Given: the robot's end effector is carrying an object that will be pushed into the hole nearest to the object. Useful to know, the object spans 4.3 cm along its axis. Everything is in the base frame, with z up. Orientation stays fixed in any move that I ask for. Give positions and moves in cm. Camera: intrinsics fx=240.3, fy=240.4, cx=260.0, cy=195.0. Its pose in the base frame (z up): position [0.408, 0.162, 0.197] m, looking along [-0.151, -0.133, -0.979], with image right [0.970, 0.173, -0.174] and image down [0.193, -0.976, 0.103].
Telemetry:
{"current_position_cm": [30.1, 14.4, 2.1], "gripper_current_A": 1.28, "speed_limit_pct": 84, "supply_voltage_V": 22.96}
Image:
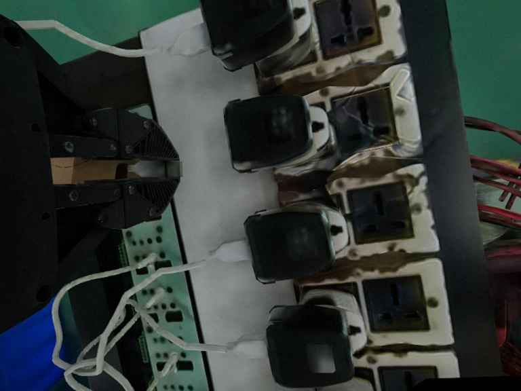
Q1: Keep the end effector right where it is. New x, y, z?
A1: [30.1, 14.4, 2.1]
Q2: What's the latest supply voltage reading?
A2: 22.96 V
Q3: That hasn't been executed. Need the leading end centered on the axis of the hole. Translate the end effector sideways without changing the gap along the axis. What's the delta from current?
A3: [0.0, -0.7, 0.4]
